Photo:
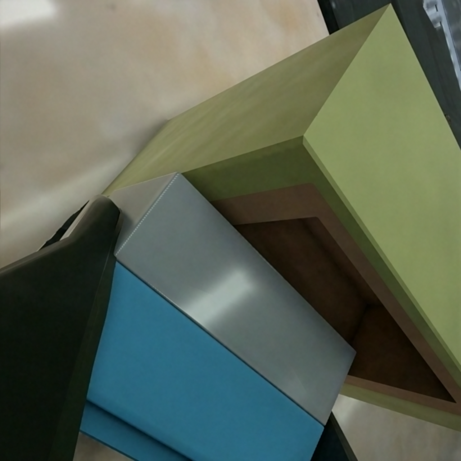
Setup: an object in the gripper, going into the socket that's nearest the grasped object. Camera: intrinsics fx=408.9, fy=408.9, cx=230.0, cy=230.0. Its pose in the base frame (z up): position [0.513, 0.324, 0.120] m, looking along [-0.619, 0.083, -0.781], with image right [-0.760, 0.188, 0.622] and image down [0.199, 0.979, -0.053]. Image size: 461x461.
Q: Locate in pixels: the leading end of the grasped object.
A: (237, 271)

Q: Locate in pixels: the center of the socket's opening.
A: (331, 316)

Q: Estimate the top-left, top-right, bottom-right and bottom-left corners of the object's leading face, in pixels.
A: (114, 189), (178, 170), (357, 352), (270, 330)

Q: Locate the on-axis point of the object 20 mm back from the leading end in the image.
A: (192, 344)

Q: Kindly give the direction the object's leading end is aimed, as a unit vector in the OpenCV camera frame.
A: [0.50, -0.77, 0.39]

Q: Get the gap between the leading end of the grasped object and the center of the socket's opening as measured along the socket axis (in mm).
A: 3.2

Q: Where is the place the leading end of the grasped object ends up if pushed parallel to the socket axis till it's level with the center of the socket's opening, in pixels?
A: (243, 261)

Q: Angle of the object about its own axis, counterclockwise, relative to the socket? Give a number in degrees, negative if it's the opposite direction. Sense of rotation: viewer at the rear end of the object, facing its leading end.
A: 1

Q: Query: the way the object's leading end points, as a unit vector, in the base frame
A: [-0.78, -0.63, 0.05]

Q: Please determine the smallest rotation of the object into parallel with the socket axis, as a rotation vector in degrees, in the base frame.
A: [2, -2, -2]

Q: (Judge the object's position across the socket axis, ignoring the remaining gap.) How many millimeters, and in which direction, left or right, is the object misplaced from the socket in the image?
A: 24.7 mm, left

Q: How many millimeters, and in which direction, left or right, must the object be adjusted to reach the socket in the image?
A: 24.7 mm, right

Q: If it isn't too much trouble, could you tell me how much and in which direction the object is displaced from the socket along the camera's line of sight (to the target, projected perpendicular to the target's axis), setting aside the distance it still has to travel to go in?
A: 3.2 mm toward the camera

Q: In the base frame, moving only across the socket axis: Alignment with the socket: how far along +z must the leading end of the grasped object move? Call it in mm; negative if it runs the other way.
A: 13.8

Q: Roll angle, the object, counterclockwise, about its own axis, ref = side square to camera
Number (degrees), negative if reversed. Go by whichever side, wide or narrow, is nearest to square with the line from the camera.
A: -33

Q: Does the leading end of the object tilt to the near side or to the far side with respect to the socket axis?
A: near side

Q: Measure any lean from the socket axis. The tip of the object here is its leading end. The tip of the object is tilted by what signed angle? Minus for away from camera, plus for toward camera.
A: +4°

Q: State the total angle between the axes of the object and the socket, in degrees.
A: 4
